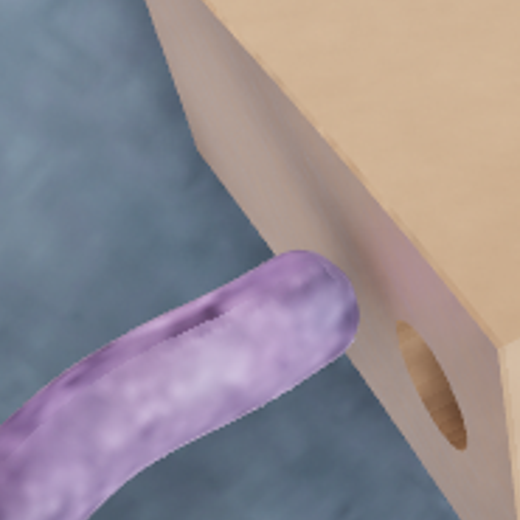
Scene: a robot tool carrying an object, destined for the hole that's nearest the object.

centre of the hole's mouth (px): [431, 385]
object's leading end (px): [346, 286]
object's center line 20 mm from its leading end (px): [214, 362]
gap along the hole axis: 2.5 mm
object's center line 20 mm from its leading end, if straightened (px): [204, 356]
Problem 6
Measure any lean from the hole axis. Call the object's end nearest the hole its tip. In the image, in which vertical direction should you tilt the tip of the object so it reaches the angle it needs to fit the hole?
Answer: Down
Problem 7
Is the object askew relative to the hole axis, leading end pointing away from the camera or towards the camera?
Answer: away
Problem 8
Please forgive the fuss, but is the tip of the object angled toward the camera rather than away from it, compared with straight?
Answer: No
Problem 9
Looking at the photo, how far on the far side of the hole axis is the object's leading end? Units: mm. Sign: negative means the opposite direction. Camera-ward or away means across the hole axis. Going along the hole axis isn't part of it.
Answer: 7.0
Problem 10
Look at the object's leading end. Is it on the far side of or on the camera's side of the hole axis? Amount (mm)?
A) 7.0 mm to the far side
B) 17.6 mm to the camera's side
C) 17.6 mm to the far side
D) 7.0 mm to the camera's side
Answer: A
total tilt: 11.3 deg
